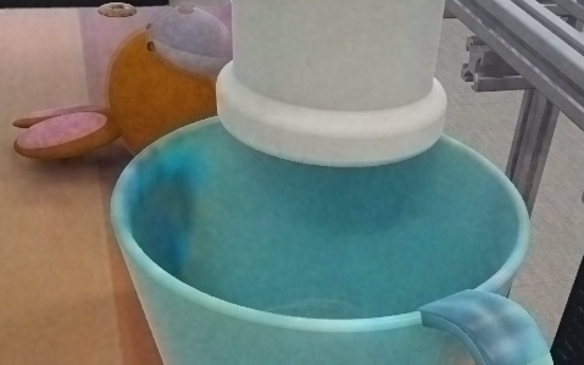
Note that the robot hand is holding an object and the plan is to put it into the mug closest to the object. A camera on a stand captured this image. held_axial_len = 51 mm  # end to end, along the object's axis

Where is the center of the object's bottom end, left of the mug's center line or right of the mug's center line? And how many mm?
right, 0.2 mm
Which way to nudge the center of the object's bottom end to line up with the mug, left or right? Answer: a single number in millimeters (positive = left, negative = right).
0.2
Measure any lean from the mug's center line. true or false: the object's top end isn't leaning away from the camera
false
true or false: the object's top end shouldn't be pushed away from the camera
true
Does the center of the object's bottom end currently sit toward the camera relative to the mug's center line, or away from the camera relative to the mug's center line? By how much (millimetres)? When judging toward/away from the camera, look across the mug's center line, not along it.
0.0 mm
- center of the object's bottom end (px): (331, 120)
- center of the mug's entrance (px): (325, 193)
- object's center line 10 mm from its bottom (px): (336, 39)
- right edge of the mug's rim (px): (517, 207)
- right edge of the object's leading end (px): (441, 129)
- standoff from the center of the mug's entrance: 10.9 mm
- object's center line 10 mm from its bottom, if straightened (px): (335, 40)
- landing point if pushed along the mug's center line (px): (327, 194)
